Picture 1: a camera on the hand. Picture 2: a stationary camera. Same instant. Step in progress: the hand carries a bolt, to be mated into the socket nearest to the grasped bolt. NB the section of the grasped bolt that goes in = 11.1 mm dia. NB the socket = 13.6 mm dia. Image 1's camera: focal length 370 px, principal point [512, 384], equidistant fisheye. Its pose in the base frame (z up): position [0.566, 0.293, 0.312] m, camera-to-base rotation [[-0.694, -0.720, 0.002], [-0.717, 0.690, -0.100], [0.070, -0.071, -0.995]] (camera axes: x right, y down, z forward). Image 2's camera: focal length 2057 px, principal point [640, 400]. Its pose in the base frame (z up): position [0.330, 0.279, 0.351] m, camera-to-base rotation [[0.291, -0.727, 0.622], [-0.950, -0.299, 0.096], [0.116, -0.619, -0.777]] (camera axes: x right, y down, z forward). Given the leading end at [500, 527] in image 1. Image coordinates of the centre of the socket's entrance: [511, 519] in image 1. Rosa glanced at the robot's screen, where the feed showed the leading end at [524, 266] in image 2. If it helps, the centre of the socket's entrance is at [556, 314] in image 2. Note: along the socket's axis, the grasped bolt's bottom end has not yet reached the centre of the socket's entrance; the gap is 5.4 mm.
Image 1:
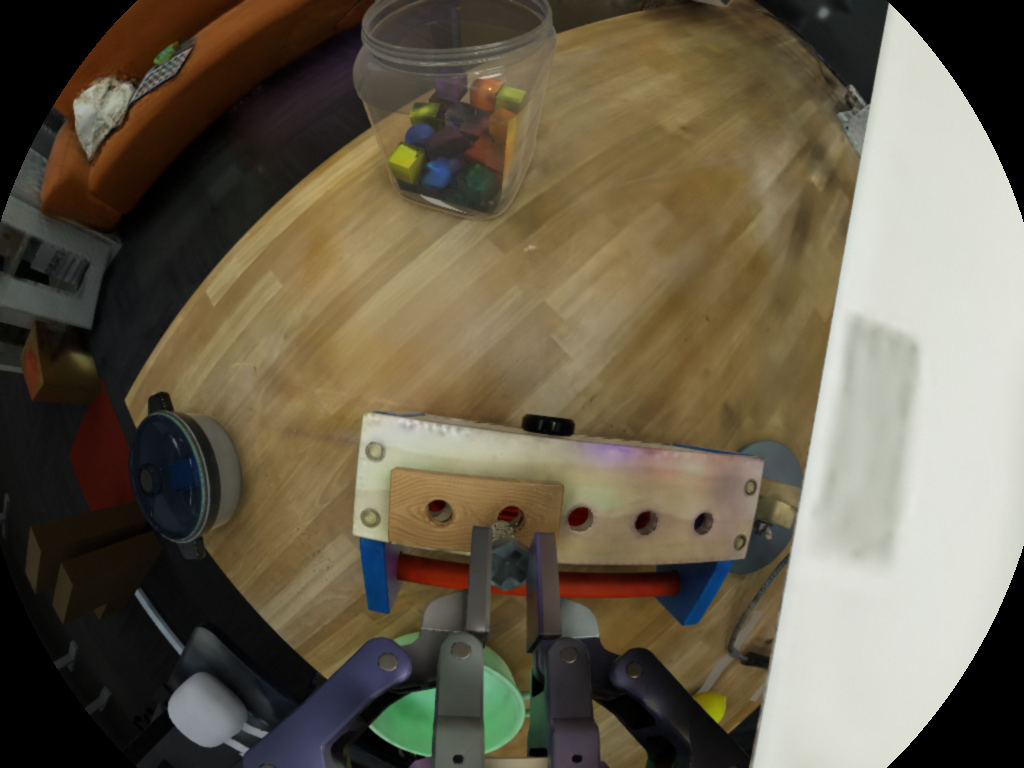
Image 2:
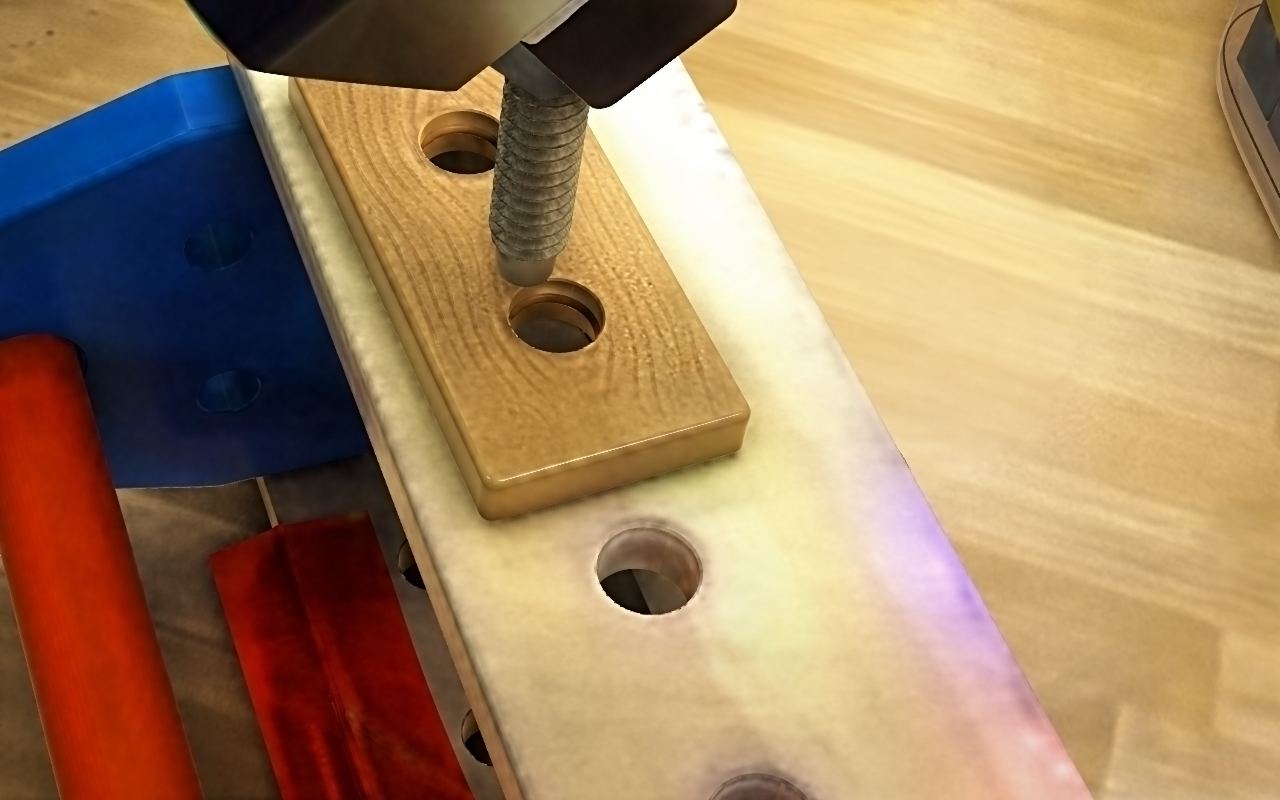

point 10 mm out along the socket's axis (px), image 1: [513, 525]
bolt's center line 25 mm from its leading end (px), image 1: [503, 544]
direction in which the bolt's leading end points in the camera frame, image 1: [-0.08, 0.08, 0.99]
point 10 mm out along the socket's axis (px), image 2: [562, 267]
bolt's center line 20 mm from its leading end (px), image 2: [537, 167]
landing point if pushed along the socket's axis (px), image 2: [521, 292]
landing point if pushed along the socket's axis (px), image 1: [500, 524]

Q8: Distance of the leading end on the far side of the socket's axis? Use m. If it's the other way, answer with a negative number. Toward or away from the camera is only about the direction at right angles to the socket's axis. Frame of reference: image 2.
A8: 0.0035

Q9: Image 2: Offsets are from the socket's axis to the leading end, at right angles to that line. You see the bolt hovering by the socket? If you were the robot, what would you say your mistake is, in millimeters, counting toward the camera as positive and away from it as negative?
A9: -3.5 mm

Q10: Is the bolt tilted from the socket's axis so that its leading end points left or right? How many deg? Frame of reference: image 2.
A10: 1° left

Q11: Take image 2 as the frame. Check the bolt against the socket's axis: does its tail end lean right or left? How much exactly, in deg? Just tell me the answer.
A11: 1° right

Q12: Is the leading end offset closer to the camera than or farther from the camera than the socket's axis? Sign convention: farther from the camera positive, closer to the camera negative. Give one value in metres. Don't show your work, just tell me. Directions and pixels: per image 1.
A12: 0.0016

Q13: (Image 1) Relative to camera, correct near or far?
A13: Near
